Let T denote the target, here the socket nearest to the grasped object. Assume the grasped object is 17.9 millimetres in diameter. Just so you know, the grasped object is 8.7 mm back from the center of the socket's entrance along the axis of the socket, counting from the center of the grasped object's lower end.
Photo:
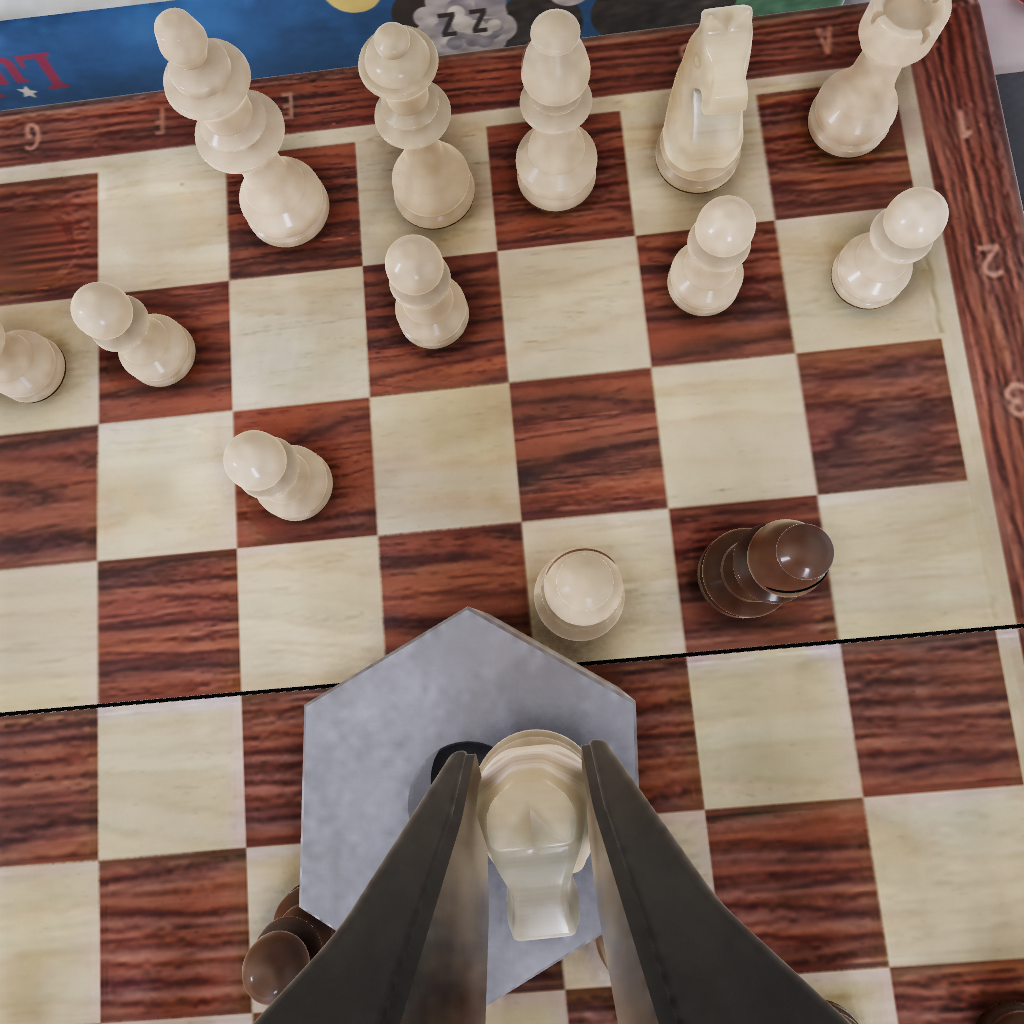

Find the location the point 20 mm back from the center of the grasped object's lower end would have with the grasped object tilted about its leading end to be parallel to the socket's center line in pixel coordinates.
(532, 826)
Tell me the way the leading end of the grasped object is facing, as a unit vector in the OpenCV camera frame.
[0.03, 0.14, 0.99]
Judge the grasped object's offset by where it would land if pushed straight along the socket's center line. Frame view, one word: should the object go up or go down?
down
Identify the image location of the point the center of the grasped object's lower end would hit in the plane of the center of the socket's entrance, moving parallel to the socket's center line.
(538, 782)
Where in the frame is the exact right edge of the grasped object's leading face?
(600, 793)
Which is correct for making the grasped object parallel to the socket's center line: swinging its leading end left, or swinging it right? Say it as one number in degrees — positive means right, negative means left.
1
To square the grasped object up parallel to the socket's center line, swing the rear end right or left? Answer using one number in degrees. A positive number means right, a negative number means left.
-1
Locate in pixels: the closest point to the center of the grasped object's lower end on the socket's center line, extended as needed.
(461, 816)
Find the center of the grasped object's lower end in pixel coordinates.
(537, 793)
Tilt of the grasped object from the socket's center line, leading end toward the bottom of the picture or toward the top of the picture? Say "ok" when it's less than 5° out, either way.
ok
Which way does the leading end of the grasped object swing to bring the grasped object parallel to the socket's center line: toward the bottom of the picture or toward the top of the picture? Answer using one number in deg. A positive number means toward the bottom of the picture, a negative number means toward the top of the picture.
1
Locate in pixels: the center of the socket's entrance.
(468, 804)
